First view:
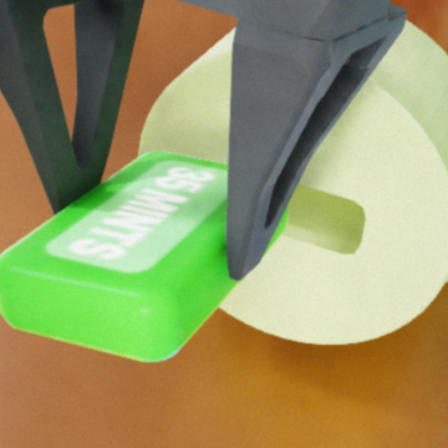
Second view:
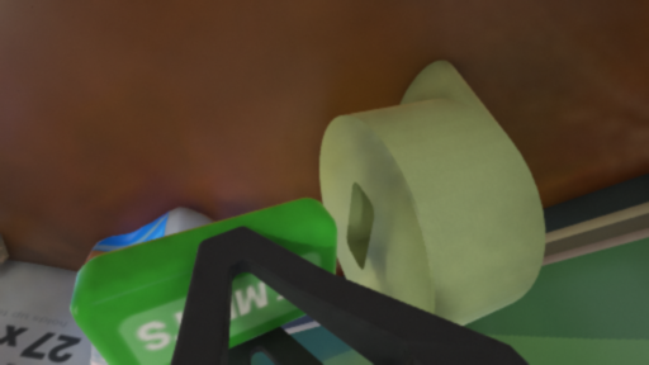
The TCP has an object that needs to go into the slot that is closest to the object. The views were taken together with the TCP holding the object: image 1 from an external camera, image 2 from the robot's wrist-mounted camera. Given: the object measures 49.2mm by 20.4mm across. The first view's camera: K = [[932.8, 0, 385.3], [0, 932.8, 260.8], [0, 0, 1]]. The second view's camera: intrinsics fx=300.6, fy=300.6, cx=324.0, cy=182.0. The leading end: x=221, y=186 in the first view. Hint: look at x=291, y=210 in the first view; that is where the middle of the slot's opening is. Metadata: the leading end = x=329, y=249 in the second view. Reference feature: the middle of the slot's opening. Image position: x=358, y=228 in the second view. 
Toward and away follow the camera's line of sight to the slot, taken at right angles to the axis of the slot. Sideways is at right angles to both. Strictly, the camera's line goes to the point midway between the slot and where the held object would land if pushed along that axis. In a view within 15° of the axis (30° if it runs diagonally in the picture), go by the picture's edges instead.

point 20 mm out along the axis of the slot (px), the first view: x=270, y=241
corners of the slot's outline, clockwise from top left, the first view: x=224, y=161, x=368, y=205, x=358, y=258, x=219, y=216
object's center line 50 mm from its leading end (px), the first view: x=137, y=260
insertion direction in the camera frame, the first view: [0.26, -0.54, 0.80]
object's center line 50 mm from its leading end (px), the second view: x=201, y=295
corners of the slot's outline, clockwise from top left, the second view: x=353, y=177, x=375, y=208, x=363, y=273, x=345, y=242
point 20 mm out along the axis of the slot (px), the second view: x=321, y=239
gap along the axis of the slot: 24.0 mm
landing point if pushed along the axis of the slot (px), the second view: x=380, y=233
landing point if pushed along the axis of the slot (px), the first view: x=251, y=152
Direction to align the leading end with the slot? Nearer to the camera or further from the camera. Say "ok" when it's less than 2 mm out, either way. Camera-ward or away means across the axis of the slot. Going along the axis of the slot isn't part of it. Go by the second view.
further
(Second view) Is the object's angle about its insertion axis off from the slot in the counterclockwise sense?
Yes.
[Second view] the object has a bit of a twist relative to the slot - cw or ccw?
ccw
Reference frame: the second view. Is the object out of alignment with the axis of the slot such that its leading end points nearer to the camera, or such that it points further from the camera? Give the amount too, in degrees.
further, 5 degrees
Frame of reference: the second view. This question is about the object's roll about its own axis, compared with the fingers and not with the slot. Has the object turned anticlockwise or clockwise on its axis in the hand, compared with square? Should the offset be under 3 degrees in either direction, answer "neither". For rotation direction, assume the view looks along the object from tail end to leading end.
anticlockwise
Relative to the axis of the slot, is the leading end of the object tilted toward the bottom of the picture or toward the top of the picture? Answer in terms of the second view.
up
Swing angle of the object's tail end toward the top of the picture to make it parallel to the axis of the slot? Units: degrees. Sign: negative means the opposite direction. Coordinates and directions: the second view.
2
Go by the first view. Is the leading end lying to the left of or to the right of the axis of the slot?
left
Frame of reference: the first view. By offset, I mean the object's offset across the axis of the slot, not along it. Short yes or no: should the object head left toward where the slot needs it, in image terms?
No
